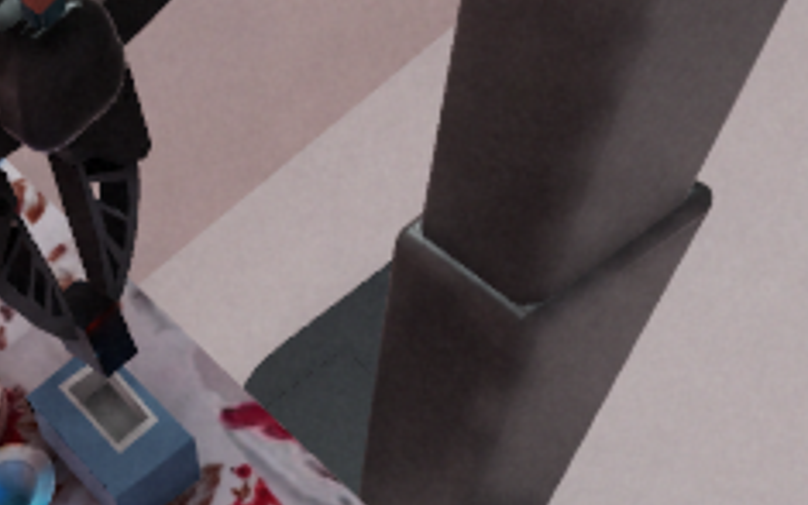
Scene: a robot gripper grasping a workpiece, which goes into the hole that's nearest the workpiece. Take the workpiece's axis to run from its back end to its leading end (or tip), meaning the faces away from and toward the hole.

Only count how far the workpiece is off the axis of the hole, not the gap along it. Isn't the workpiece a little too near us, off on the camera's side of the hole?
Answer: Yes
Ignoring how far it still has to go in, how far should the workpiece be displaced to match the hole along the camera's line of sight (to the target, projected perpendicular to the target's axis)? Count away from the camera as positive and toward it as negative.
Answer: +3.1 mm
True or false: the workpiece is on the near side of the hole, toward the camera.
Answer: True
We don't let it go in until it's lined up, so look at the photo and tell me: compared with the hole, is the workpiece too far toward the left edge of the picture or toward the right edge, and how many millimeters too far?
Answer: Toward the right edge, 3.8 mm
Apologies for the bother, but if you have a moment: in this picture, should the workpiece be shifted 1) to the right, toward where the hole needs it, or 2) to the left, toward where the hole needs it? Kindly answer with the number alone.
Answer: 2
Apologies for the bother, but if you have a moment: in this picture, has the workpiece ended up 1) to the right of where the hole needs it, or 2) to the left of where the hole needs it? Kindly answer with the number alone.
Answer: 1
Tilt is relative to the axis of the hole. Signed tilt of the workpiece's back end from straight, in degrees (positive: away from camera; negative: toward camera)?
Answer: +21°
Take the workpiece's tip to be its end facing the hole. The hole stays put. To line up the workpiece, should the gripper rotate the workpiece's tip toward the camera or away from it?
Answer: Rotate the tip 21° away from the camera.
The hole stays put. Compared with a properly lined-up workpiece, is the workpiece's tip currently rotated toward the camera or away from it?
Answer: The tip is rotated 21° toward the camera.
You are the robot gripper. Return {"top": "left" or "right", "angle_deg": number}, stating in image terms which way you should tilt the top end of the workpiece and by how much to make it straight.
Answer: {"top": "right", "angle_deg": 7}
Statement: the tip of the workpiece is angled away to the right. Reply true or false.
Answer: true
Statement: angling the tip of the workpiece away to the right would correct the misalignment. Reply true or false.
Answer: false
